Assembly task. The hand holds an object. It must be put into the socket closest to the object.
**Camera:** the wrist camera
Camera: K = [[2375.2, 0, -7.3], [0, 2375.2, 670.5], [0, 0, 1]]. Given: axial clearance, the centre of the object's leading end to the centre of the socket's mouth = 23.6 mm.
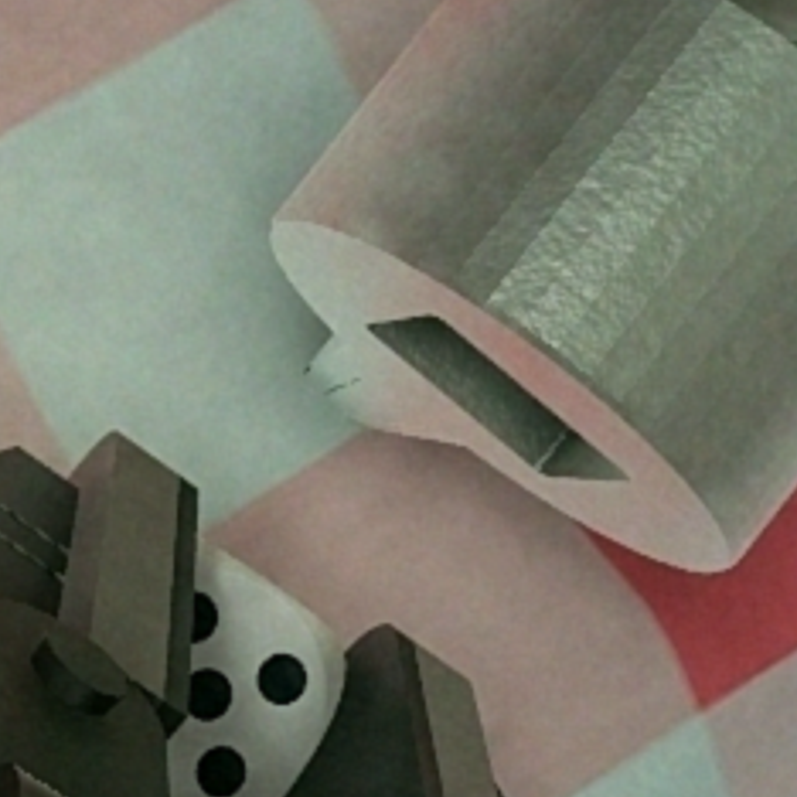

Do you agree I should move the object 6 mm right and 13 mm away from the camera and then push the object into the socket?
No. Tilt the object's rear end 5 degrees left and 3 degrees away from the camera, pivoting on its leading end. Then make that move, and push it straight in.

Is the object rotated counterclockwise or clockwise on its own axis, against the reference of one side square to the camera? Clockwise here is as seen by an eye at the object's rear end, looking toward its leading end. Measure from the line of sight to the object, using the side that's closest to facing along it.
clockwise

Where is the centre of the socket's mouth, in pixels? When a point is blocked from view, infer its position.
[492, 400]

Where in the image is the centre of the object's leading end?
[242, 582]

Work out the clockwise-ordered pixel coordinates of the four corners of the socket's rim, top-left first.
[361, 324], [435, 313], [636, 482], [543, 476]

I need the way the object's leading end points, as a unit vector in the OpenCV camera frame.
[0.55, -0.83, 0.06]

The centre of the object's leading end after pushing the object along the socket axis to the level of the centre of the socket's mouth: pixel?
[450, 316]
